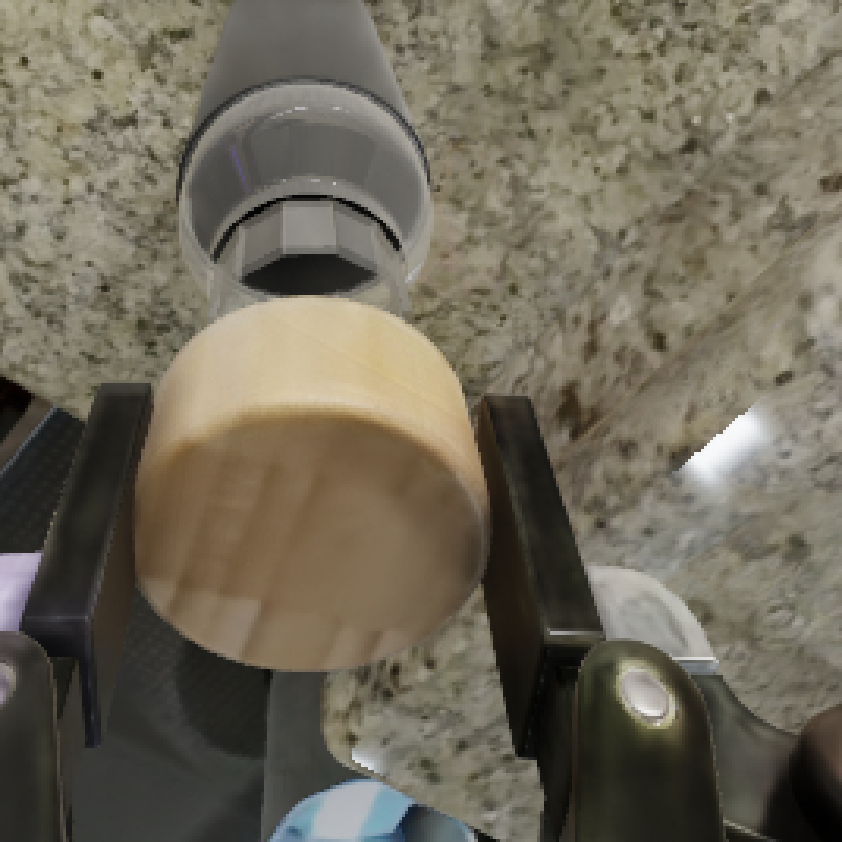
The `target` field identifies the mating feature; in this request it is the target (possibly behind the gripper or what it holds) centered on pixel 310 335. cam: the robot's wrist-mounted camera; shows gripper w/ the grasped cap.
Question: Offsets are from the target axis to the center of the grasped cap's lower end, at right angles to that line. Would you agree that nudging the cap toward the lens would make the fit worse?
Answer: Yes
